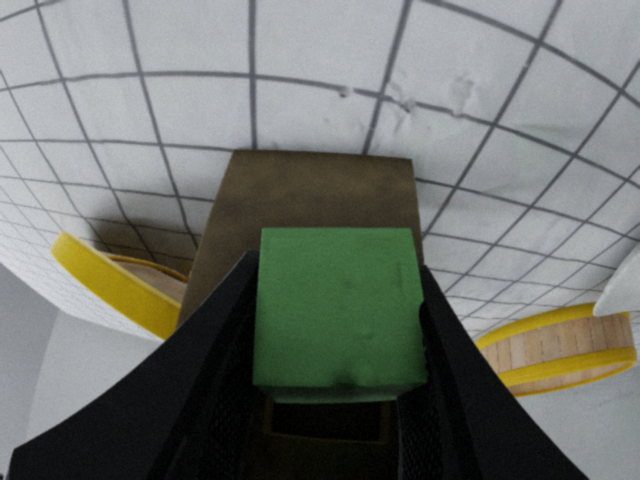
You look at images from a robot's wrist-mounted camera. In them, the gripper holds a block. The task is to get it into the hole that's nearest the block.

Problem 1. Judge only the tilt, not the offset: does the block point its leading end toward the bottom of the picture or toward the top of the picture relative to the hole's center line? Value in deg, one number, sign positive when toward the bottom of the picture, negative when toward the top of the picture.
1
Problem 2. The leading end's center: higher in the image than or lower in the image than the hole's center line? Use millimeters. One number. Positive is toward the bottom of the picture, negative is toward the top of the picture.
-10.3
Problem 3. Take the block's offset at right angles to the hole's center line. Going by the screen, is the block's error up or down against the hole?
The error is up on the screen.
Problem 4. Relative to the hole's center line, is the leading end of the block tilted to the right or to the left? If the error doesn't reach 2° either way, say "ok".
ok
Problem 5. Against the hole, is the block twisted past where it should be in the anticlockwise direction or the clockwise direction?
anticlockwise
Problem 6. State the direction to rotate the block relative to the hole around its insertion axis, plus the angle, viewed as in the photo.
clockwise, 6°
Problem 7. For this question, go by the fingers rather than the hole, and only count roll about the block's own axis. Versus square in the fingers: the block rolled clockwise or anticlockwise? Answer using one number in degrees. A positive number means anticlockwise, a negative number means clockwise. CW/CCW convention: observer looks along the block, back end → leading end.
6
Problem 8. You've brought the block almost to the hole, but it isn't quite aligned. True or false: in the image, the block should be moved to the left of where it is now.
True
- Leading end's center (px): x=335, y=343
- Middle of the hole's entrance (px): x=330, y=378
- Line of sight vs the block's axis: 16°
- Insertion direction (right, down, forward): [0.01, 0.54, 0.84]
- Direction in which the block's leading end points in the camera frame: [0.00, 0.56, 0.83]
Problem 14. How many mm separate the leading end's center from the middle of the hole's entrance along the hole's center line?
Can't tell exactly when looking along the axis: probably 0 to 6 mm. A look from the side would settle it.
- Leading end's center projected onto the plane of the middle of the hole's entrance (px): x=335, y=343
